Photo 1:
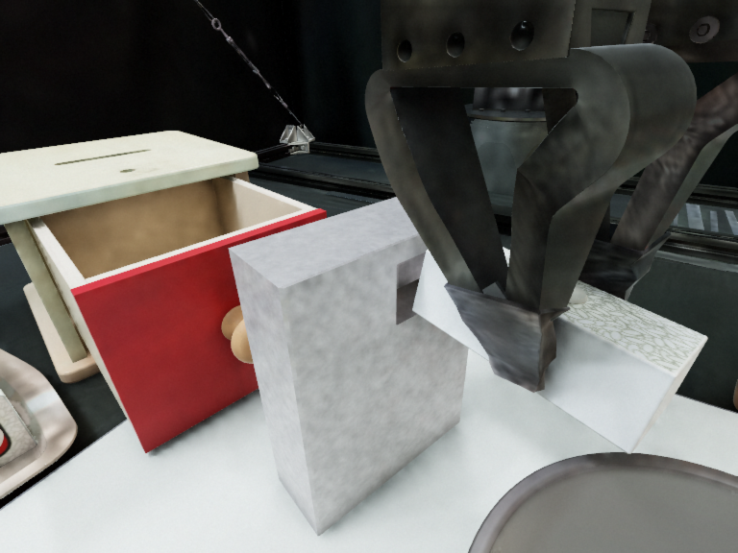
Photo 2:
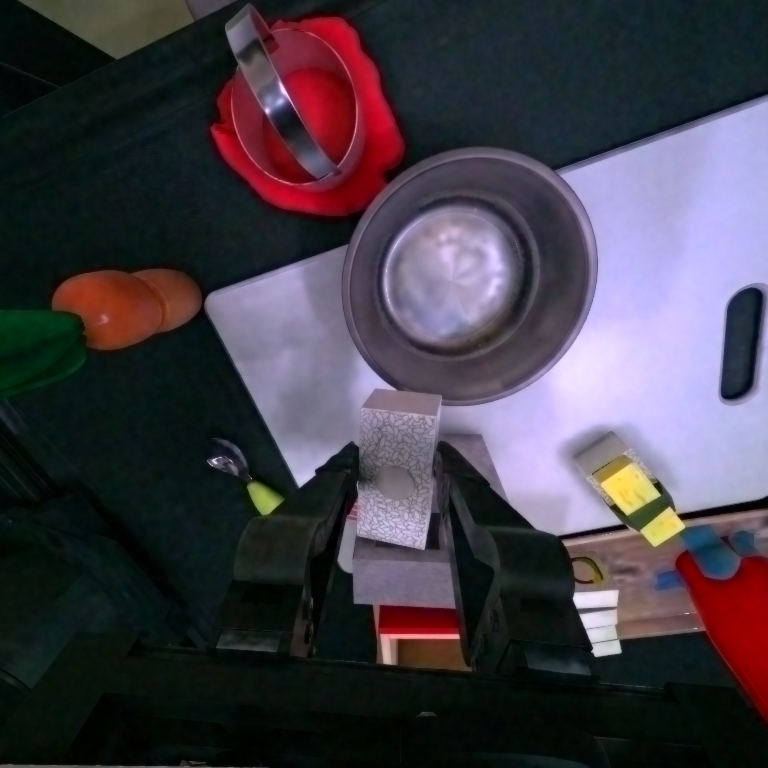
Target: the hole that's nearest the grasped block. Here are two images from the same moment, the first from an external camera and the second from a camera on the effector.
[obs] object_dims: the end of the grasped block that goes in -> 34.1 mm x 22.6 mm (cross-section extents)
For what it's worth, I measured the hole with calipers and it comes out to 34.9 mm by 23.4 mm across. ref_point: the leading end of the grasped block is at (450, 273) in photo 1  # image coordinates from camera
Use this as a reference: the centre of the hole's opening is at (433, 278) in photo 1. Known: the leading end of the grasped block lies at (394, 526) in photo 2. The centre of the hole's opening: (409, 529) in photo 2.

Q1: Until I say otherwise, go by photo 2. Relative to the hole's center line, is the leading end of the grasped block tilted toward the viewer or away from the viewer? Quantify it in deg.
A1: Toward, 2.8°
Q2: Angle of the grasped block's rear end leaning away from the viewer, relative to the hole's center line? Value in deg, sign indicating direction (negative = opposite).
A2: +2.8
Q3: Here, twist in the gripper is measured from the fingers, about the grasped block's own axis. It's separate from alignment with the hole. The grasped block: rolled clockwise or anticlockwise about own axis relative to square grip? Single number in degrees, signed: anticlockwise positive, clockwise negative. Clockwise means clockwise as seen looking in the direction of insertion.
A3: -11.1
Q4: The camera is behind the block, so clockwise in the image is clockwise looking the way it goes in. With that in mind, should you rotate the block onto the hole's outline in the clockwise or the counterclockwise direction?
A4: Rotate it in the counterclockwise direction.
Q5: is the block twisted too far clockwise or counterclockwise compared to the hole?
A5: clockwise
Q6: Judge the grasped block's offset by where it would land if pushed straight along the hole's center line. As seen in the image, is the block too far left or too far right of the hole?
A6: Too far left
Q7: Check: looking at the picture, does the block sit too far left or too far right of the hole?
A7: Too far left
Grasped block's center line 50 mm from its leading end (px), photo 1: (589, 346)
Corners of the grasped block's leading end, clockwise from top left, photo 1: (425, 249), (486, 239), (470, 292), (411, 310)
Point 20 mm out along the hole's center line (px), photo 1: (480, 301)
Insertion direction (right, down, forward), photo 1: [-0.64, -0.37, 0.68]
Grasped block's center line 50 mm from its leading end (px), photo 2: (397, 441)
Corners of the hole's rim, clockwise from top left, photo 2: (376, 510), (440, 513), (446, 550), (373, 546)
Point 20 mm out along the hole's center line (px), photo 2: (410, 498)
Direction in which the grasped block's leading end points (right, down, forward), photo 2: [-0.02, 0.93, 0.37]
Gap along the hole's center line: 1.3 mm
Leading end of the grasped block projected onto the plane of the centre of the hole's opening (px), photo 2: (394, 528)
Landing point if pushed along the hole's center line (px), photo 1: (447, 272)
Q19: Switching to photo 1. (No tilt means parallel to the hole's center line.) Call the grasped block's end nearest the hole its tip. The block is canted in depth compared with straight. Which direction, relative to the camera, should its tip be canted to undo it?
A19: Away from the camera
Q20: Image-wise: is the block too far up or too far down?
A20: Too far up
